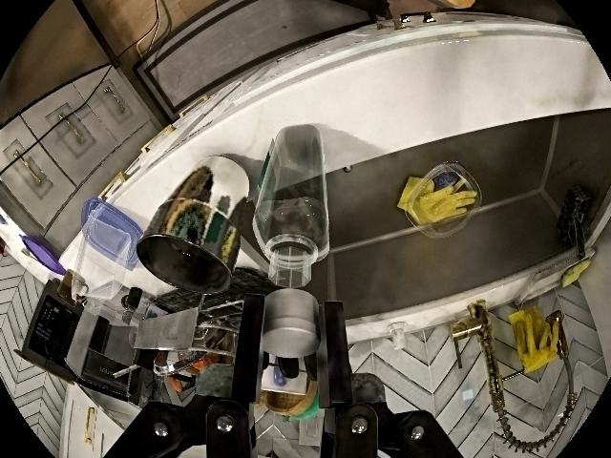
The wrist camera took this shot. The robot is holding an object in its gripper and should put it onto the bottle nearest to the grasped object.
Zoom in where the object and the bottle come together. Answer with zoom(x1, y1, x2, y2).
zoom(210, 240, 360, 390)
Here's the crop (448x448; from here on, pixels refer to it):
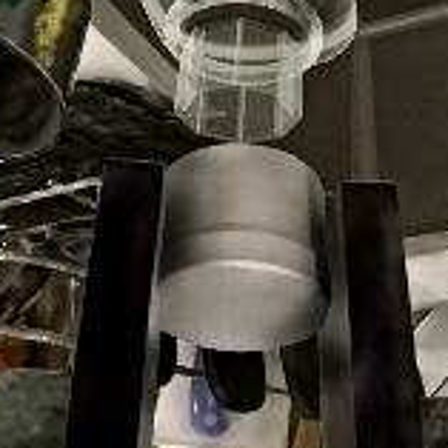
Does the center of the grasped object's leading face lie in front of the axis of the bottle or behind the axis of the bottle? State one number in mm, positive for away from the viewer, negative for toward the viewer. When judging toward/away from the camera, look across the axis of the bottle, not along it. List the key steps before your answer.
Leading end at (240, 196), bottle at (237, 115)
Gap along the axis ≈ 10.6 mm
Pushed straight on, it lands at (245, 131)
Its miss has a component of 15.4 px away from the viewer
Scale that way ≈ 3.34 px/mm
Offset = 15.4 / 3.34 = 4.6 mm
Final answer: 4.6
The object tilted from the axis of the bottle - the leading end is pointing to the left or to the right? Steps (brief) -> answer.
Leading end at (240, 196)
10 mm back along its center line: (239, 256)
If it were straight, that would be at (236, 264)
The difference has a component of 2.4 px to the right
At about 7.63 px/mm, that's 2.4 / 7.63 = 0.3 mm
Its tail end leans asin(0.3 / 10) = 2° that way, so its leading end points to the left
Final answer: left
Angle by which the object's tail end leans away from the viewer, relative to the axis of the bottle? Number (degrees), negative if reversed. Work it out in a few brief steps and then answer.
If it were straight, the object would be seen about 67° from end-on
It's seen about 52° from end-on
Its tail end leans 67 - 52 = 15° toward the viewer, so its leading end points away from the viewer
Final answer: -15
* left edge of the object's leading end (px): (158, 191)
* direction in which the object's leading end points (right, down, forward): [-0.03, -0.55, 0.84]
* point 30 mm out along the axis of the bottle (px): (223, 323)
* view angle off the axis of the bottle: 60 deg
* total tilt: 15 deg
